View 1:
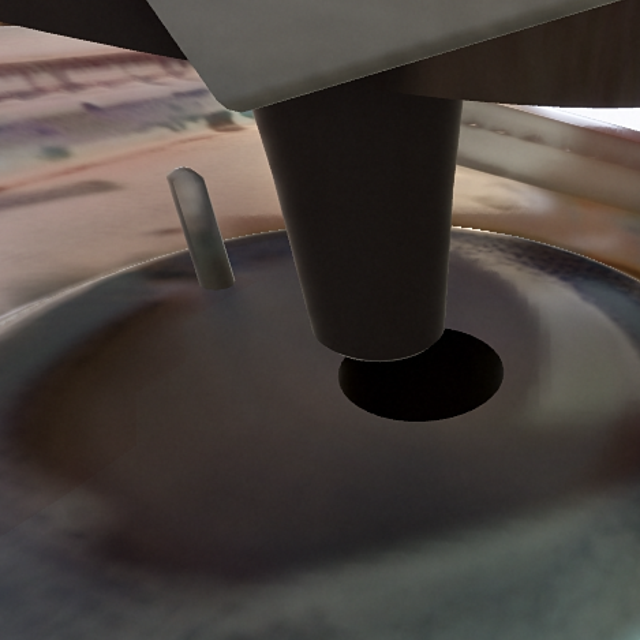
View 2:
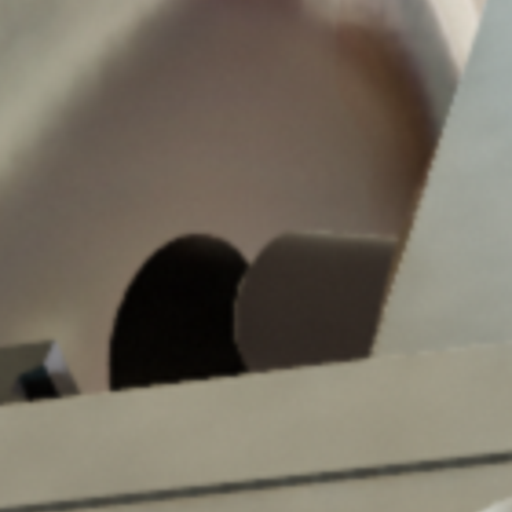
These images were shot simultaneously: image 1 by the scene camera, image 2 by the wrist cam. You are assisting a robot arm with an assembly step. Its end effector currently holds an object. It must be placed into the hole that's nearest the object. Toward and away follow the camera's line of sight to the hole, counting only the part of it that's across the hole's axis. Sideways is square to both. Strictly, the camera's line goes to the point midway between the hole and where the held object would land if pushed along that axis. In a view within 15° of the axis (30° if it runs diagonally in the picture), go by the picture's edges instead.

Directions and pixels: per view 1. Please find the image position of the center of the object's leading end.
x=381, y=329
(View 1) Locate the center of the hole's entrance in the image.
x=425, y=369
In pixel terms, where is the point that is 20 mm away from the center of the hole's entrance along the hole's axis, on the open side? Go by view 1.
x=418, y=236
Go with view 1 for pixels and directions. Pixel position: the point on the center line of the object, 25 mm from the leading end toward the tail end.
x=364, y=116
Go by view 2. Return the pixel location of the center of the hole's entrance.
x=190, y=349
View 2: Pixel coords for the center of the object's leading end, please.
x=283, y=310
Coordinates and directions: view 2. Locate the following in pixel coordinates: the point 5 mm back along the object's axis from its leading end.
x=326, y=317
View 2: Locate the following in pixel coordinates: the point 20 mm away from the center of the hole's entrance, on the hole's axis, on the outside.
x=362, y=380
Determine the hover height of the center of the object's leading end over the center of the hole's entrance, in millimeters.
8 mm
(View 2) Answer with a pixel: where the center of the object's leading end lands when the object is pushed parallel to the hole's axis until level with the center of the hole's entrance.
x=213, y=299
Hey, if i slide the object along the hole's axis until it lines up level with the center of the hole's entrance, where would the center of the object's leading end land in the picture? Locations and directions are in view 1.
x=387, y=381
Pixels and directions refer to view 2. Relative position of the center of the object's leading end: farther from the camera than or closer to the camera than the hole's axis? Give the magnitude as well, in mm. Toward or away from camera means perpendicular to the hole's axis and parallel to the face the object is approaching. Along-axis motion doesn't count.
Farther, 2 mm
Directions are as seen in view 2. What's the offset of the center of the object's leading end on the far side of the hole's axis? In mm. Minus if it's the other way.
2
